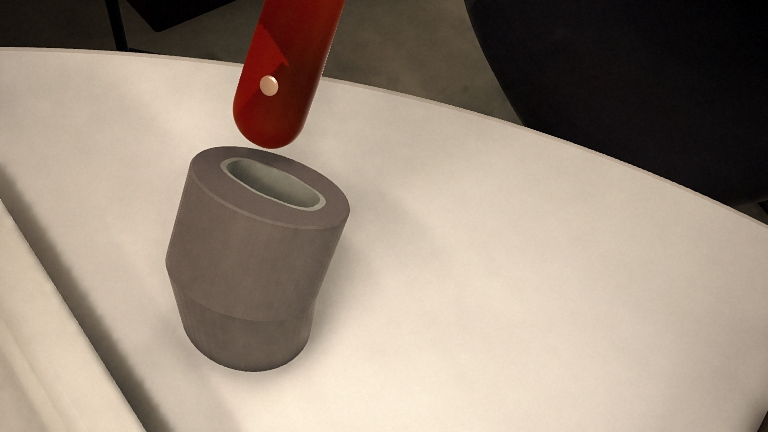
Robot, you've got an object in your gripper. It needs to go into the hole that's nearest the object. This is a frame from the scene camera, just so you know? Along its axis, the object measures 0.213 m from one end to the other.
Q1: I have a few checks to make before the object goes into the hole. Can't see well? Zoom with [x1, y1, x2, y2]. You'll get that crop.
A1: [0, 0, 370, 370]
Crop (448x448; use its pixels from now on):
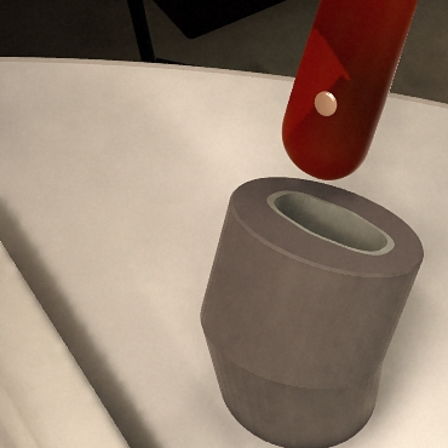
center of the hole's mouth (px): (331, 221)
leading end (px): (313, 175)
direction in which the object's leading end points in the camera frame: [-0.36, 0.84, 0.39]
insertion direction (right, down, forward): [-0.35, 0.85, 0.39]
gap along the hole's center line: 0.0043 m

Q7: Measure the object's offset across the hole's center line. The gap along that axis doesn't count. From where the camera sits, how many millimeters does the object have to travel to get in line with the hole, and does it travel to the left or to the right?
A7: 6.0 mm, to the right

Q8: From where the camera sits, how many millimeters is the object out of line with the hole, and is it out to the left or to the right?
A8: 6.0 mm, to the left

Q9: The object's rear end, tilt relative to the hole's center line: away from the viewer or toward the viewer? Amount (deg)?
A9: toward, 0.5°

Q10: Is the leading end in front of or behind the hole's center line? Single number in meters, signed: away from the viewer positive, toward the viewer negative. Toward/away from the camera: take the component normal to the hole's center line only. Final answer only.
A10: 0.0097

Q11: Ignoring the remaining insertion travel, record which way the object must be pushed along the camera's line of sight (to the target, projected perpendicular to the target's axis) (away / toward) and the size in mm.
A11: Toward, 9.7 mm
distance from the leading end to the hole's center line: 0.0114 m
